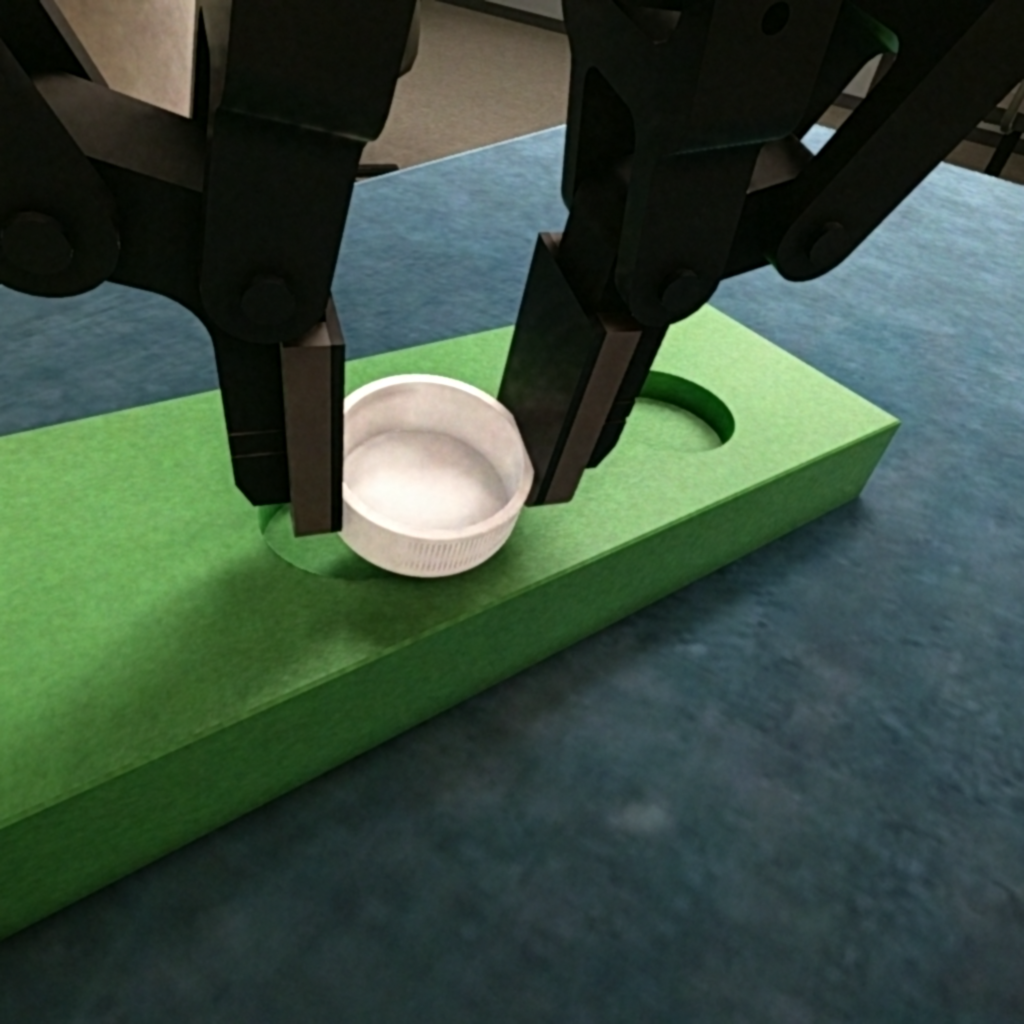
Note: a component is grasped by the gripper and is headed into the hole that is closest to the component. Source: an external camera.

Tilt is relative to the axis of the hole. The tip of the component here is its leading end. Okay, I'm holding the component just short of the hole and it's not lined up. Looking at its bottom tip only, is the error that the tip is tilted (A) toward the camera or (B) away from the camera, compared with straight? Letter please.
B
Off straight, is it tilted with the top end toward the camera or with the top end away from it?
Top toward
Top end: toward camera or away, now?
toward
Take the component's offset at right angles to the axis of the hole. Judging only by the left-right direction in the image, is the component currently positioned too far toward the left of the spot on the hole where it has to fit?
No
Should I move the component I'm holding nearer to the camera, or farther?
I should move it farther.
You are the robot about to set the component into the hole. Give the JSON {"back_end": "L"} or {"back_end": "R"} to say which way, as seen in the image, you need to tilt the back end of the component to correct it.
{"back_end": "L"}
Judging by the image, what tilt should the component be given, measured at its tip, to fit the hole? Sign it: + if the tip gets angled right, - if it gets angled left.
3.3°
